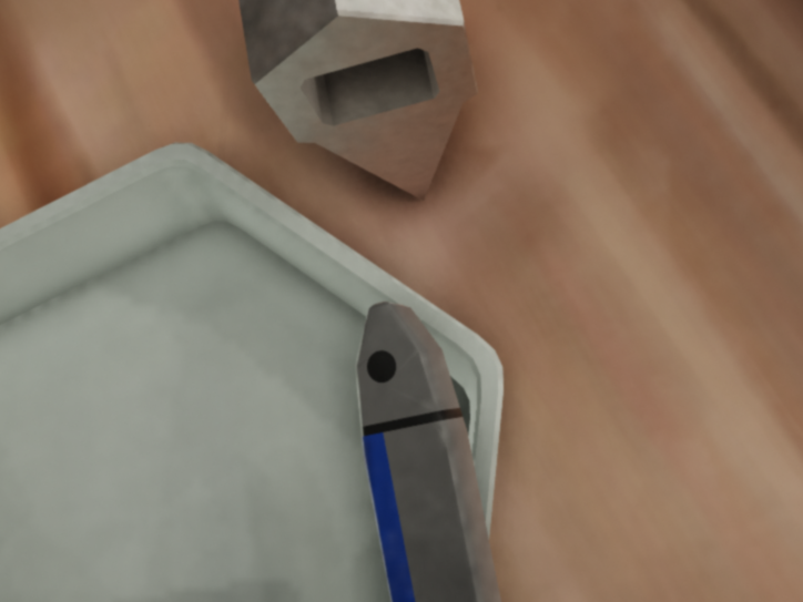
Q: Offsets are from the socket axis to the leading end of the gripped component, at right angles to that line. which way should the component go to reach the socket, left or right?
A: right

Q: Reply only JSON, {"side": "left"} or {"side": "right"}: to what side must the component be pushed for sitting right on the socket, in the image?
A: {"side": "right"}

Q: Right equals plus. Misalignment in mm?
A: -3.3 mm

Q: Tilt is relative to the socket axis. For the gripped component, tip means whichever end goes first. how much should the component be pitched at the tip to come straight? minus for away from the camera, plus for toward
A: -7.1°

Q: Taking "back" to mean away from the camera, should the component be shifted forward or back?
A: back
